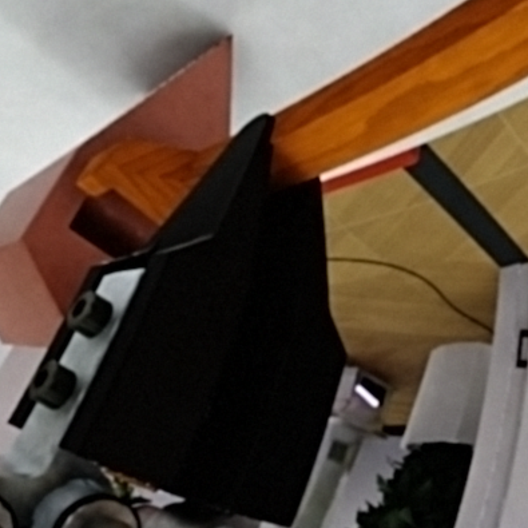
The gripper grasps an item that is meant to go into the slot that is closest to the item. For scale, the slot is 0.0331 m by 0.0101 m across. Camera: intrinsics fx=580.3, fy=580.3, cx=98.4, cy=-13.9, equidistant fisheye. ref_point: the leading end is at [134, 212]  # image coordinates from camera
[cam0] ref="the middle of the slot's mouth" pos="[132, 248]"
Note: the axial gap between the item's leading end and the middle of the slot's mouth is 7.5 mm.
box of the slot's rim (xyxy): [68, 193, 191, 299]
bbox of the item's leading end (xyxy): [74, 157, 190, 263]
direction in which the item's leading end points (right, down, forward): [-0.45, 0.50, 0.74]
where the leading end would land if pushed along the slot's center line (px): [118, 218]
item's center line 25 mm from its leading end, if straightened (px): [199, 185]
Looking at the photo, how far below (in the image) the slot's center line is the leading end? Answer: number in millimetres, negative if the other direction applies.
-8.1
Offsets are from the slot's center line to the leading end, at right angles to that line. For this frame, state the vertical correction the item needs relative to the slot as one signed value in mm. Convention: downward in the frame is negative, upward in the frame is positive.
-8.1 mm
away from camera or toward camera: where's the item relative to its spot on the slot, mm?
toward camera, 1.0 mm
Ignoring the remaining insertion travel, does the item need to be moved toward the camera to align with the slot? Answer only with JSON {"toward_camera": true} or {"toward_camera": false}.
{"toward_camera": false}
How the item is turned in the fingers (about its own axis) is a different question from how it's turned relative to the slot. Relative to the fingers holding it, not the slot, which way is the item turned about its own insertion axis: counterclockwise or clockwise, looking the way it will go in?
Clockwise
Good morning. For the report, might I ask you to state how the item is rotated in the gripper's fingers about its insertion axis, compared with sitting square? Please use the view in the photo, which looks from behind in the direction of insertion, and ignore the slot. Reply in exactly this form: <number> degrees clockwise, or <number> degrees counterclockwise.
5 degrees clockwise
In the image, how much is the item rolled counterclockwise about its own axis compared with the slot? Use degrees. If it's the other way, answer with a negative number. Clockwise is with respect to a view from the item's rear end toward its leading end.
-4
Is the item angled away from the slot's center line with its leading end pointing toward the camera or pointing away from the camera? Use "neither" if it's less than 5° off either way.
neither
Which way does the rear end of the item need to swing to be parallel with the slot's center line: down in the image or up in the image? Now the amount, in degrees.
0°
